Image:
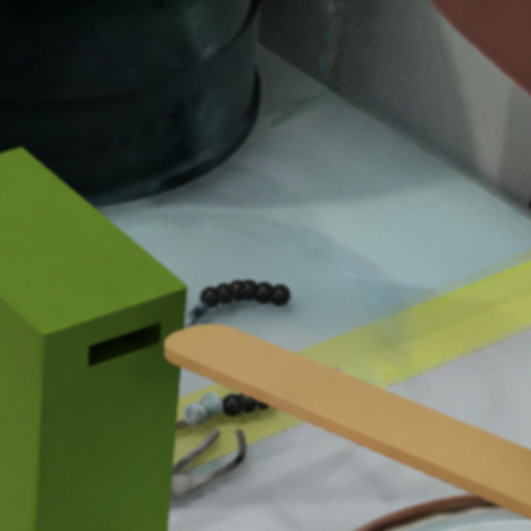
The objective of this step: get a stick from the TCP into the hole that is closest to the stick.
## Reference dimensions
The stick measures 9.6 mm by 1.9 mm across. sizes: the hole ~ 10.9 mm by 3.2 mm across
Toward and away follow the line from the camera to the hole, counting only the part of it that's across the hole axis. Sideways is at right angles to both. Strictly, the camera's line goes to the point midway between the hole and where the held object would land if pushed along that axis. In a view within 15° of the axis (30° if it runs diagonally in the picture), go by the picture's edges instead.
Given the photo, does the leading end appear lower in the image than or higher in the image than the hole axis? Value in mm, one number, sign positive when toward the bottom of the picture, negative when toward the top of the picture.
-5.4

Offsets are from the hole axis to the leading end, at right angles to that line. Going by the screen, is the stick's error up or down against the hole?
The error is up on the screen.

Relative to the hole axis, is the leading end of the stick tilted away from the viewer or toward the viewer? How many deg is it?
Away, 7°

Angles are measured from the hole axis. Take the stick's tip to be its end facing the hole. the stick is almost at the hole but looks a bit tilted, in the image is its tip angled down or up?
its tip is angled down.

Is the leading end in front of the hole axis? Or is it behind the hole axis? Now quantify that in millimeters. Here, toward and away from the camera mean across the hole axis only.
In front, 8.1 mm

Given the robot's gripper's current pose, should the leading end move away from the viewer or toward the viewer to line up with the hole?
Away

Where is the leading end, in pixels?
(181, 336)

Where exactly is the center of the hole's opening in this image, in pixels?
(124, 344)

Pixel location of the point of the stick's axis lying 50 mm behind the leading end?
(468, 457)

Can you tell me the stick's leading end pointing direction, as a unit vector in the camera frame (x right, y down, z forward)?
[-0.54, -0.33, 0.78]

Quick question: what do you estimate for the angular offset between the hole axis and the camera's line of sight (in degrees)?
48°

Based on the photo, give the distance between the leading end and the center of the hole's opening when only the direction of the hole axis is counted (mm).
13.6 mm

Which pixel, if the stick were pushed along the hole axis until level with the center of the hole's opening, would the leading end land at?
(120, 283)
